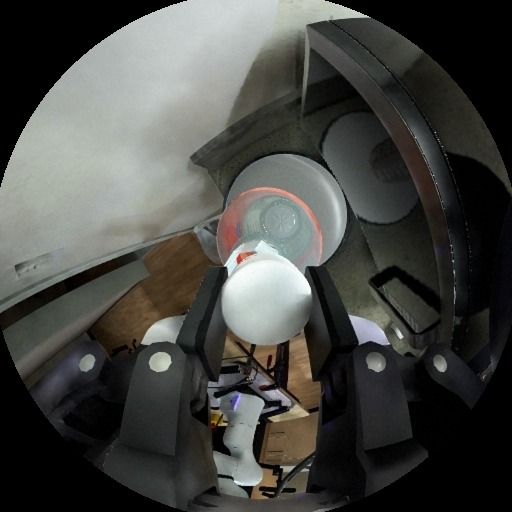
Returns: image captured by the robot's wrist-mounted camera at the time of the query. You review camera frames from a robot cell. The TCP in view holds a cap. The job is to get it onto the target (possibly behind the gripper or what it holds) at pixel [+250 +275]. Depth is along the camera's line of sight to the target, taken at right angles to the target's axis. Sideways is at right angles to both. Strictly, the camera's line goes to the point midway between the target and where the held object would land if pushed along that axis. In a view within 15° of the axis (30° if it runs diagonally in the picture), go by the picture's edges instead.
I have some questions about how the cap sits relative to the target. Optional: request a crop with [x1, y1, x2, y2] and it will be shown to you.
[190, 190, 330, 330]
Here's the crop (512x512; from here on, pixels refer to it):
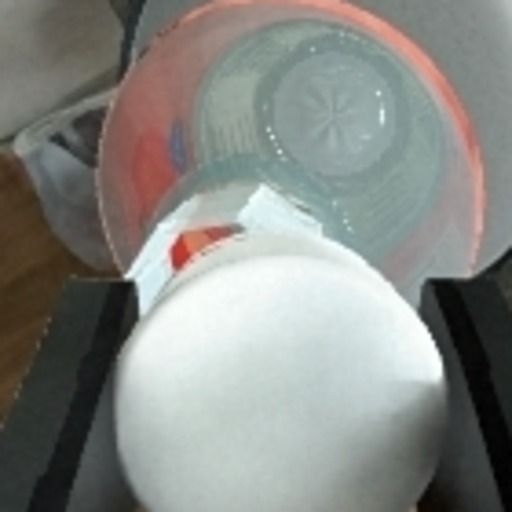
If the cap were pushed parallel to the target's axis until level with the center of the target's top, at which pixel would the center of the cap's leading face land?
(280, 348)
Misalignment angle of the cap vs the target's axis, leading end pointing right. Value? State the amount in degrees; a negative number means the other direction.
-3
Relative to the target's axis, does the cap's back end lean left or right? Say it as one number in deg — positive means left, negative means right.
-3
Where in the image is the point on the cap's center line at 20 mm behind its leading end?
(278, 427)
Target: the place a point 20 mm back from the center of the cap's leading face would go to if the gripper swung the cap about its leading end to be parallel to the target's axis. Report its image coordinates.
(247, 461)
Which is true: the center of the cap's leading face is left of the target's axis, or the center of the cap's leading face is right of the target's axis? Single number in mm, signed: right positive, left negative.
8.3
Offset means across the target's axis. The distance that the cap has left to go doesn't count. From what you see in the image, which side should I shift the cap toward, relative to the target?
The left
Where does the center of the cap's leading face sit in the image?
(276, 364)
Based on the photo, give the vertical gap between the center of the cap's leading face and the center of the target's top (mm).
4.3 mm
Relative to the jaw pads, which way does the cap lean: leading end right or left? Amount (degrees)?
right, 1°
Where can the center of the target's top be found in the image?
(220, 313)
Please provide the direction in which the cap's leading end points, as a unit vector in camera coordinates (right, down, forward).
[0.04, -0.09, 0.99]
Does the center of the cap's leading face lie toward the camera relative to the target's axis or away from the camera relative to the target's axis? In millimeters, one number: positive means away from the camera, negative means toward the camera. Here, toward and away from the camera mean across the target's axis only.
1.3
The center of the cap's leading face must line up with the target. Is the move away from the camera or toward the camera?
toward
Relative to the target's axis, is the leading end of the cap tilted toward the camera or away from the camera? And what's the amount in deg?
away, 12°
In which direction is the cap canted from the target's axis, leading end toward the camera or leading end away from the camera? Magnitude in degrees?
away, 12°
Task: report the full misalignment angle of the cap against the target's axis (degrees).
13°
